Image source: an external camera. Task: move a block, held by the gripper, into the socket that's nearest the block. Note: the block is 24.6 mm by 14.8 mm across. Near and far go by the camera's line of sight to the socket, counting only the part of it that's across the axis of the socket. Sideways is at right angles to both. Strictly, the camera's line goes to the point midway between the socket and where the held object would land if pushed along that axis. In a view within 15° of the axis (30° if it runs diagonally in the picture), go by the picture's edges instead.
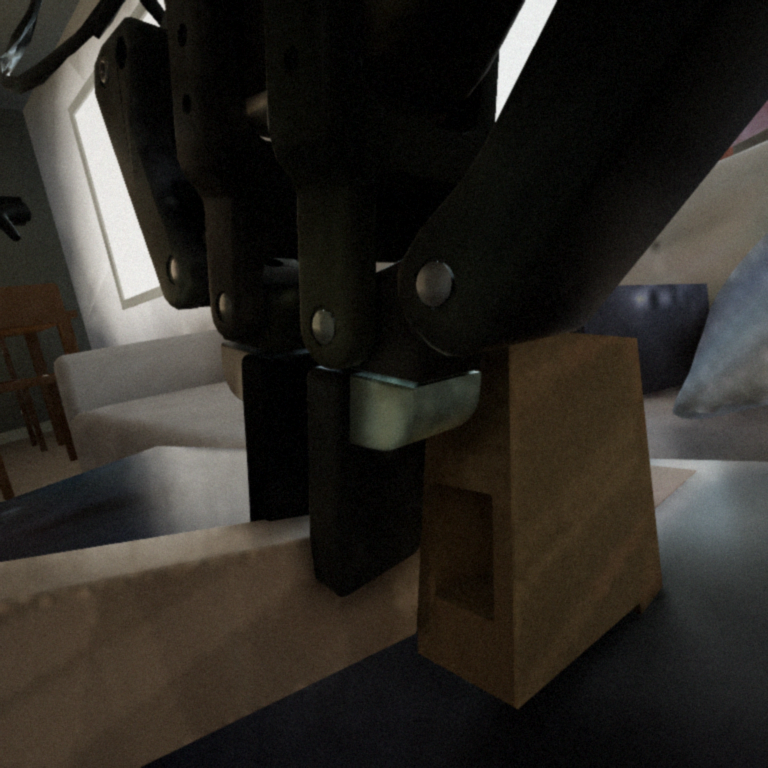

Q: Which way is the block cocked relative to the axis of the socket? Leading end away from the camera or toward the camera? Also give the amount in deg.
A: Away, 6.6°
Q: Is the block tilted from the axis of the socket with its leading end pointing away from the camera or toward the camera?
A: Away
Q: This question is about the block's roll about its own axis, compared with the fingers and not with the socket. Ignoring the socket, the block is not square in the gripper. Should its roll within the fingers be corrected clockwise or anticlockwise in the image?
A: Clockwise
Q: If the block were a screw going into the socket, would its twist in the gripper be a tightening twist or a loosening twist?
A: It would be a loosening twist of 10.0 degrees.
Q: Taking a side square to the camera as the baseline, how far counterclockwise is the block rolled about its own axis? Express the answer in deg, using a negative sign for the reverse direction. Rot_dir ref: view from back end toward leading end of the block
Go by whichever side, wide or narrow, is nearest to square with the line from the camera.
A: -26.1
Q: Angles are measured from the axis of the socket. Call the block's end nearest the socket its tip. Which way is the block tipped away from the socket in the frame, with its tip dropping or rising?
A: dropping
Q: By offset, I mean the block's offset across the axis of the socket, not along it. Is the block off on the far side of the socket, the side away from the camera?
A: Yes
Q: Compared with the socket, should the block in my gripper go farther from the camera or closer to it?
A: It should go closer to the camera.
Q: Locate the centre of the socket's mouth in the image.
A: (462,548)
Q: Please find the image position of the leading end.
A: (393,564)
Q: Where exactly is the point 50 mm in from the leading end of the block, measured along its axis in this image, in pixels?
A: (160,636)
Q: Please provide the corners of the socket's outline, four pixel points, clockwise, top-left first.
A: (432,482), (492,494), (494,622), (435,597)
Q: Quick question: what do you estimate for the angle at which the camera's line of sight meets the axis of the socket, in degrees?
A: 43.0°
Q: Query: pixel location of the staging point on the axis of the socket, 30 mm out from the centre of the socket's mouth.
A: (348,596)
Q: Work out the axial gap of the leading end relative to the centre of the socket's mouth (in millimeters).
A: 7.2 mm
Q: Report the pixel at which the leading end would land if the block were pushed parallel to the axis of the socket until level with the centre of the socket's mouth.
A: (416,555)
